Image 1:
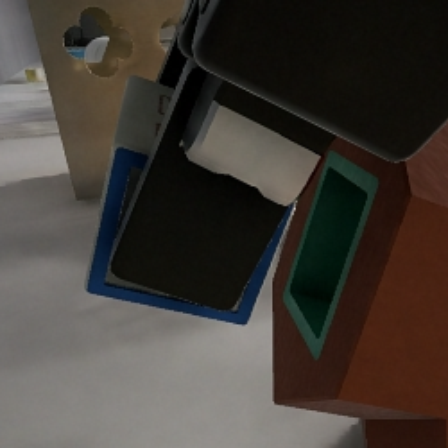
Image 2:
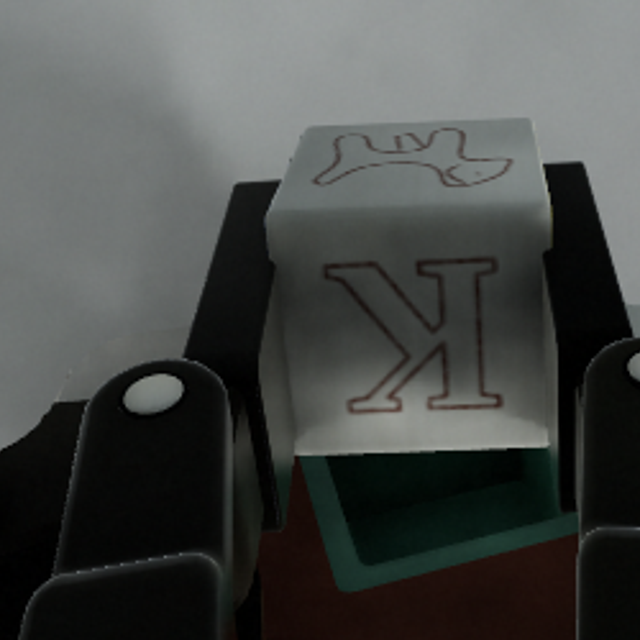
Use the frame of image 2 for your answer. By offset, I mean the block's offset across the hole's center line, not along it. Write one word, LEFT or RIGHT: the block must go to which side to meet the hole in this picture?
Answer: RIGHT

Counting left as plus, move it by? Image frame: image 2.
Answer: -2.4 mm

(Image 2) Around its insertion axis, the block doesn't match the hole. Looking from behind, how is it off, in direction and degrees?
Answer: Clockwise by 17.8°

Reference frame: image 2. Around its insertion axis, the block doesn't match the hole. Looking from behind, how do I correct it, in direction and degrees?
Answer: Counter-clockwise by 17.8°

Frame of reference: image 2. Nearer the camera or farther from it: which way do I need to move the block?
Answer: Farther from it.

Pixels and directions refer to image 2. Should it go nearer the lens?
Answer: No
